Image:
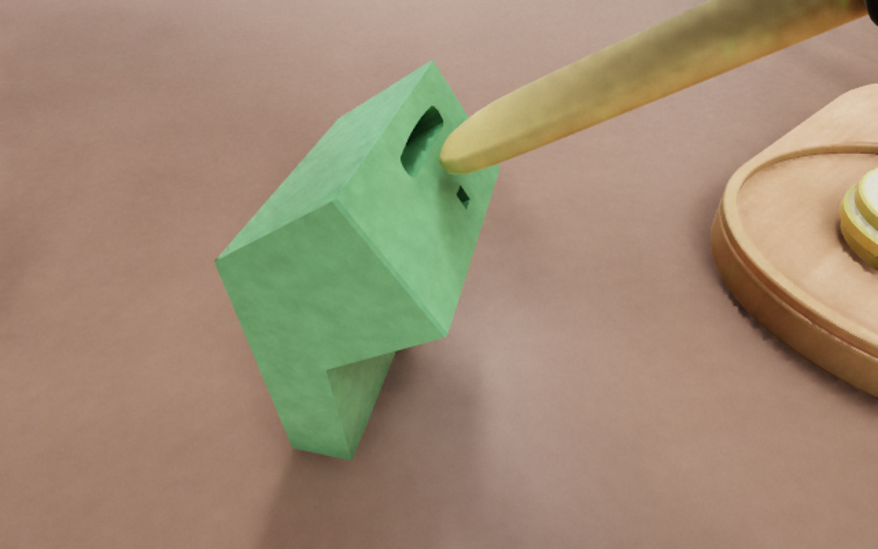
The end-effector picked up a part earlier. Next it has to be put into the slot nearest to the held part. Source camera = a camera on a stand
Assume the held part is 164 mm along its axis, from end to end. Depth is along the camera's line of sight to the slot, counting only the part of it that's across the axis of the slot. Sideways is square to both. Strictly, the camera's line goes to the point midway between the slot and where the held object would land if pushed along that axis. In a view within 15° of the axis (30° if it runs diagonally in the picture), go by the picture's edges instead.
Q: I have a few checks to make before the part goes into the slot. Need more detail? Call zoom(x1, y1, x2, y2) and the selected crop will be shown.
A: zoom(330, 0, 830, 500)
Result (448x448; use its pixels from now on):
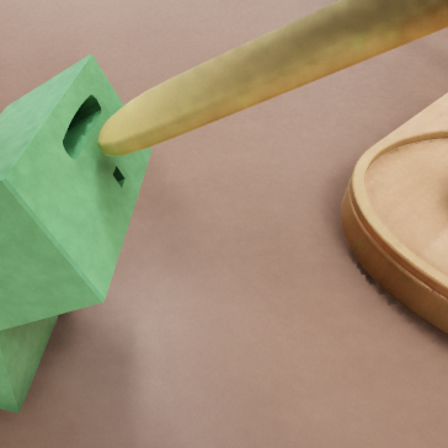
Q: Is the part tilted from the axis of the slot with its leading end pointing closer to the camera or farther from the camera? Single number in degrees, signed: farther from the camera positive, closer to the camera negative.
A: 11
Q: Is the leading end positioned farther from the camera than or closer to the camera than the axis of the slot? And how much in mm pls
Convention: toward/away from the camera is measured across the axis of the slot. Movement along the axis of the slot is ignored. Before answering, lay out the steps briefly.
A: Leading end at (105, 132), slot at (82, 123)
Gap along the axis ≈ 2.5 mm
Pushed straight in, it lands at (96, 137)
Its miss has a component of 6.0 px farther from the camera
Scale that way ≈ 2.0 px/mm
Offset = 6.0 / 2.0 = 3.0 mm
Final answer: farther, 3.0 mm
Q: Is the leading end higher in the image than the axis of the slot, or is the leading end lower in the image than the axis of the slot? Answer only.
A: lower
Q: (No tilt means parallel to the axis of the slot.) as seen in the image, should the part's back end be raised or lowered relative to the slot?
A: it should be raised.
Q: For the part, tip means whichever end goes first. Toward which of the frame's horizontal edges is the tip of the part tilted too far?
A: Toward the top edge
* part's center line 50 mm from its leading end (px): (336, 31)
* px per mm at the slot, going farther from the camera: 2.1
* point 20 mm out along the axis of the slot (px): (160, 82)
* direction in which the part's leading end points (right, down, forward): [-0.73, 0.17, 0.66]
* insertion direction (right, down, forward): [-0.80, 0.28, 0.53]
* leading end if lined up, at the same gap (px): (91, 118)
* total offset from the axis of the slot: 5.1 mm
